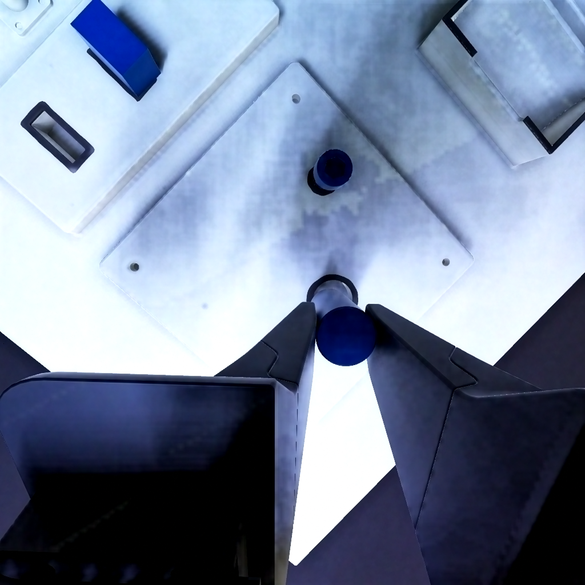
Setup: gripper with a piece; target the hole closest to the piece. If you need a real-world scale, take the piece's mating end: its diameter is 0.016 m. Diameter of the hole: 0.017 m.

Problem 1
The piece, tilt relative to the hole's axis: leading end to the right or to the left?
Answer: right
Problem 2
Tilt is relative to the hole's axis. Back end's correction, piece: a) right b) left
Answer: a
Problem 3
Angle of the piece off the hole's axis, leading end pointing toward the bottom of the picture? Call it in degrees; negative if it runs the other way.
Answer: +1
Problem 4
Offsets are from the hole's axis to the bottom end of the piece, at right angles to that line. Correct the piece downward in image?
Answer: No
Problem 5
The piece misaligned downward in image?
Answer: Yes
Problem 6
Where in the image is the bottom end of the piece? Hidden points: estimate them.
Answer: (329, 308)
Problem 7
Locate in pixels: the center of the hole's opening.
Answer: (333, 300)
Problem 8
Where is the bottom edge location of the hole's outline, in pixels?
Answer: (332, 320)
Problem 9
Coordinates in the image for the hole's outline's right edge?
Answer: (353, 300)
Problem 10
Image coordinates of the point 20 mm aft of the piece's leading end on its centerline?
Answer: (334, 316)
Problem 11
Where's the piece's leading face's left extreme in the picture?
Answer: (309, 308)
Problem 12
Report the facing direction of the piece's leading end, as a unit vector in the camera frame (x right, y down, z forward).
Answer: [0.02, -0.10, 0.99]
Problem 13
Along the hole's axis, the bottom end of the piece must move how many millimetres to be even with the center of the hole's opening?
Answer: Hard to tell from nearly end-on: roughly 0 to 11 mm. A look from the side would help.
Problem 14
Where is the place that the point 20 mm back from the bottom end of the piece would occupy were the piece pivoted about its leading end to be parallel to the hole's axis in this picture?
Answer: (341, 317)
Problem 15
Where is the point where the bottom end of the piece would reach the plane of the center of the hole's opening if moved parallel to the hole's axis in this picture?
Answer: (327, 306)
